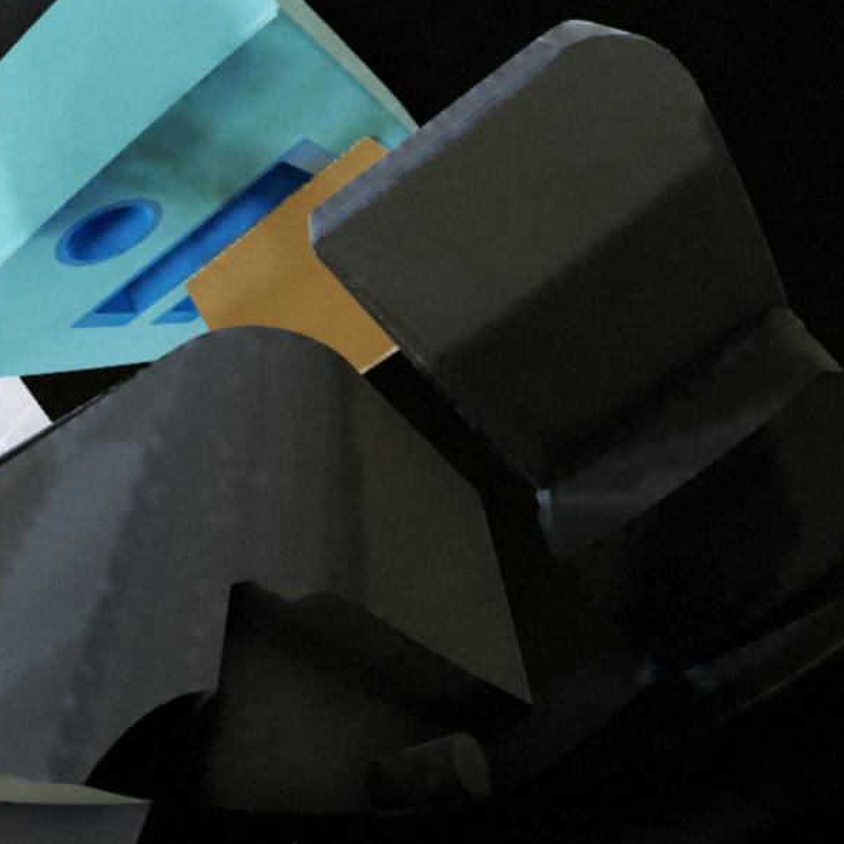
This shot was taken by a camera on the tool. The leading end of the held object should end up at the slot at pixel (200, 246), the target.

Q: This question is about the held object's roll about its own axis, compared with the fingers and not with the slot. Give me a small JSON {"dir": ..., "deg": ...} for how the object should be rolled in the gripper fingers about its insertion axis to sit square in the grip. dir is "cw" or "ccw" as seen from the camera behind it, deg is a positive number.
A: {"dir": "cw", "deg": 2}
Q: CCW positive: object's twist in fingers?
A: +2°
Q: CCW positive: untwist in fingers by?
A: -2°
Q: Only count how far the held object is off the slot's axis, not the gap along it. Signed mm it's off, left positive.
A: -17 mm
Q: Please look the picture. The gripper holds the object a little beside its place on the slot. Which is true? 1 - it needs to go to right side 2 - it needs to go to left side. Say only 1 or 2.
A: 2
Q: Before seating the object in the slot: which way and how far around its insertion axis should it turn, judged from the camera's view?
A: clockwise 2°
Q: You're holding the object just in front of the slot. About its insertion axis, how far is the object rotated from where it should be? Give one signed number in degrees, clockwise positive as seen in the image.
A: -2°
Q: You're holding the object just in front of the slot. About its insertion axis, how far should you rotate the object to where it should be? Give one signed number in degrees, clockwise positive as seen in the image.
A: +2°
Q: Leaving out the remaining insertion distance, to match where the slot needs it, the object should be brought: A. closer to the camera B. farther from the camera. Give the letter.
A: A
